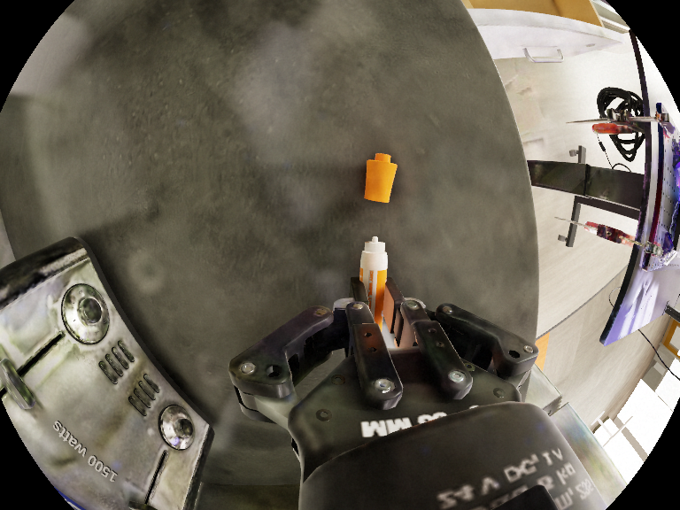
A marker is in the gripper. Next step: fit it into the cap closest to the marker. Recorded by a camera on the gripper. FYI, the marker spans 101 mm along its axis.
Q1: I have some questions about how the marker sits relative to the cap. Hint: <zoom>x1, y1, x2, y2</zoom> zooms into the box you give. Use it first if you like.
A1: <zoom>300, 150, 450, 300</zoom>
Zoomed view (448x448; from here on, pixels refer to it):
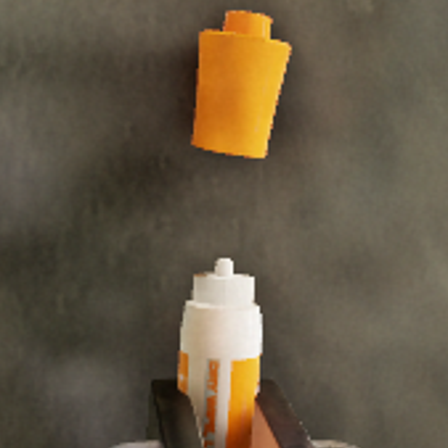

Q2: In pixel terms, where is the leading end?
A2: (225, 258)

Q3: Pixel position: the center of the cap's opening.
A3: (228, 150)

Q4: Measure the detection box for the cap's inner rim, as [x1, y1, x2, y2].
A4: [195, 143, 261, 156]

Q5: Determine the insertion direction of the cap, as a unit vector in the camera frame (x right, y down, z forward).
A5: [0.13, -0.94, -0.32]

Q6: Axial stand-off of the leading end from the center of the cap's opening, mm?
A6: 22.3 mm

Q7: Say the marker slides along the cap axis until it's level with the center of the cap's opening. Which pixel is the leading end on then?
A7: (242, 153)

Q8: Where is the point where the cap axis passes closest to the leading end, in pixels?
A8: (211, 252)

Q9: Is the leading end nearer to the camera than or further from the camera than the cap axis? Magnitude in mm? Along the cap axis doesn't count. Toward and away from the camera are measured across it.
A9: Hard to tell from this view: probably between 18.0 mm nearer and 7.0 mm further. I'd look again from closer, or from another side.

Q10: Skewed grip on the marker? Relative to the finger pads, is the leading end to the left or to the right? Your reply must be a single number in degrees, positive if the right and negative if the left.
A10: 0

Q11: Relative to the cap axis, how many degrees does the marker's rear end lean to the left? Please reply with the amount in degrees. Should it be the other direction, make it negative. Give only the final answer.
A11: -7

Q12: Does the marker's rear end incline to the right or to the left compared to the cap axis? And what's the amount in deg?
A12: Right, 7°
